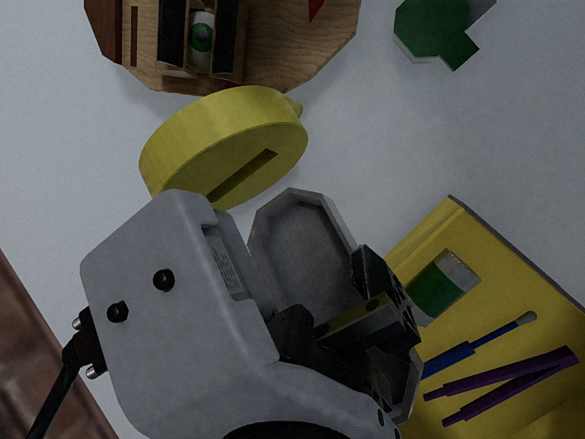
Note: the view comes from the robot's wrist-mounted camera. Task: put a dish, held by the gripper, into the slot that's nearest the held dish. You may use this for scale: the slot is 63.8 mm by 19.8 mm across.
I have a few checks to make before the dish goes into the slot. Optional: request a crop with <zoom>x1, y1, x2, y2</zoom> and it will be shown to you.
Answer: <zoom>120, 20, 420, 320</zoom>
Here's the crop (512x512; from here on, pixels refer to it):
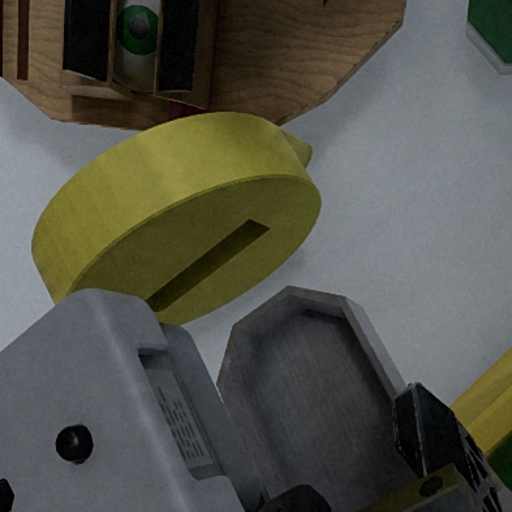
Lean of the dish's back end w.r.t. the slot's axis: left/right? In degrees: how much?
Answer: 4° left
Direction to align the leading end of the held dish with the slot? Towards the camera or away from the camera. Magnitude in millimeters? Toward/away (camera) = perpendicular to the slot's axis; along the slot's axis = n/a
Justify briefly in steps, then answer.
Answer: Leading end at (271, 310), slot at (201, 269)
Gap along the axis ≈ 31.1 mm
Pushed straight in, it lands at (234, 246)
Its miss has a component of 3.7 px towards the camera
Scale that way ≈ 0.94 px/mm
Offset = 3.7 / 0.94 = 3.9 mm
Answer: 3.9 mm away
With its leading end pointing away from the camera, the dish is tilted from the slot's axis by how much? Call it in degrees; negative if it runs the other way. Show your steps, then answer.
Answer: If it were straight, the dish would be seen about 75° from end-on
It's seen about 64° from end-on
Its back end leans 75 - 64 = 11° towards the camera, so its leading end points away from the camera
Answer: +11
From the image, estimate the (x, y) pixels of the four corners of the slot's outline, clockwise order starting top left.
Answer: (132, 310), (249, 218), (270, 228), (160, 312)
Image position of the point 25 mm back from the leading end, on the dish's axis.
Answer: (296, 363)
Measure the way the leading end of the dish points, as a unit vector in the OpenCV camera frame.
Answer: [-0.40, -0.83, 0.38]
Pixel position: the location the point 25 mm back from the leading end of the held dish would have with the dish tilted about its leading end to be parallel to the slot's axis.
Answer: (302, 364)
